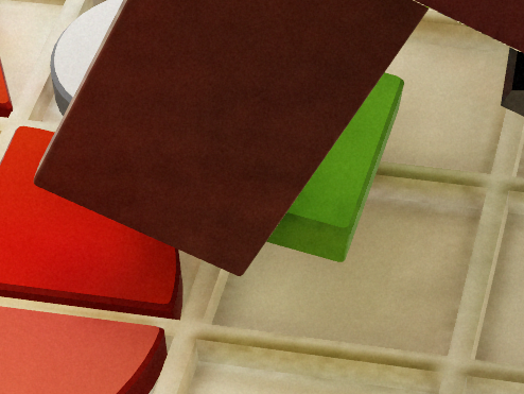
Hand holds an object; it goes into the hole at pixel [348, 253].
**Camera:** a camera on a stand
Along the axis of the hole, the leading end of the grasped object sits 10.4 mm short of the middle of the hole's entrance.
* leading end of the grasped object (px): (258, 149)
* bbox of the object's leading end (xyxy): [106, 46, 399, 263]
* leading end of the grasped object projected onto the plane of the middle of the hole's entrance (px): (263, 218)

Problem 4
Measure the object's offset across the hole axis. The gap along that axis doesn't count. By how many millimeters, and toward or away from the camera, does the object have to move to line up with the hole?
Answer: 6.4 mm toward the camera.

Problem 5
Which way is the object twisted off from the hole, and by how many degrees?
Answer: Clockwise, 2°

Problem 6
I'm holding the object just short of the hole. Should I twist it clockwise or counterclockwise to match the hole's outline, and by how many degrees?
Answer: Counterclockwise, 2 degrees.

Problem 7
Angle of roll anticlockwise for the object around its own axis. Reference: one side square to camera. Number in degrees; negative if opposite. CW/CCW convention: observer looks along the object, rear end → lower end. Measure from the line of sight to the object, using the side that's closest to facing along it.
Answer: -10

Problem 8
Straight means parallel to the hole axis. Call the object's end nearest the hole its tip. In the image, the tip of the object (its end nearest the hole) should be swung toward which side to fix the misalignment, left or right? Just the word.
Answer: right

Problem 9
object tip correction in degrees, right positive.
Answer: 9

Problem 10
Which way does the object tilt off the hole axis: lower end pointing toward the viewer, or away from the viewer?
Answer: away
